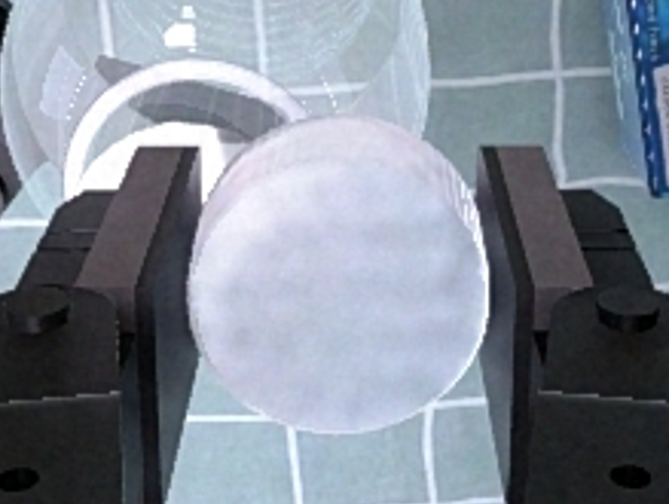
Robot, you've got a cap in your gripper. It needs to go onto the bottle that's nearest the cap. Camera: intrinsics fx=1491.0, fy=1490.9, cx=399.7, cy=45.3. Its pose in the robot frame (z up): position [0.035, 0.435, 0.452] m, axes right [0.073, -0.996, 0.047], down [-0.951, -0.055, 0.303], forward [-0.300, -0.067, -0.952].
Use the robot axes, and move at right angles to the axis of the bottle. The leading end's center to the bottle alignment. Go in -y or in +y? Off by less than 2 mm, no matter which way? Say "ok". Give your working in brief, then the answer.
Move right ≈ -16.2 mm, along [-0.04, -1.00, 0.00]
Move away from the camera ≈ 1.1 mm, along [-1.00, 0.04, 0.00]
y: -16.2 × -1.0 + 1.1 × 0.04 = 16.2 mm
Answer: +y
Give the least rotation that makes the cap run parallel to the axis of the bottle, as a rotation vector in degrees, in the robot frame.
[1, -1, 0]
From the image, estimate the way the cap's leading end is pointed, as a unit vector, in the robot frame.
[-0.01, -0.01, -1.00]
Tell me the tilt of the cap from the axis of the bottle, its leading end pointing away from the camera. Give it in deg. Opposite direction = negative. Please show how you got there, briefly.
Leading end at (339, 246)
10 mm back along its center line: (339, 288)
If it were straight, that would be at (340, 289)
The difference has a component of 1.0 px towards the camera
At about 9.02 px/mm, that's 1.0 / 9.02 = 0.1 mm
Its tail end leans asin(0.1 / 10) = 1° that way, so its leading end points away from the camera
Answer: 1
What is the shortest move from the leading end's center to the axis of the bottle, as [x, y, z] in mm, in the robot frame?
[-0.5, 16.2, 0.0]
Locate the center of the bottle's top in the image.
(188, 236)
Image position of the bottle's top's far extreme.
(180, 344)
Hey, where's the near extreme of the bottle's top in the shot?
(197, 121)
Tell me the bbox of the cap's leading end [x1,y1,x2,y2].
[196, 112, 481, 373]
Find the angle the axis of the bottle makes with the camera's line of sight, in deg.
25
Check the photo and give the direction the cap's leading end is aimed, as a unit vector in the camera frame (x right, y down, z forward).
[-0.04, -0.29, 0.96]
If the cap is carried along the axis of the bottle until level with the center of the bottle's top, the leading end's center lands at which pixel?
(339, 239)
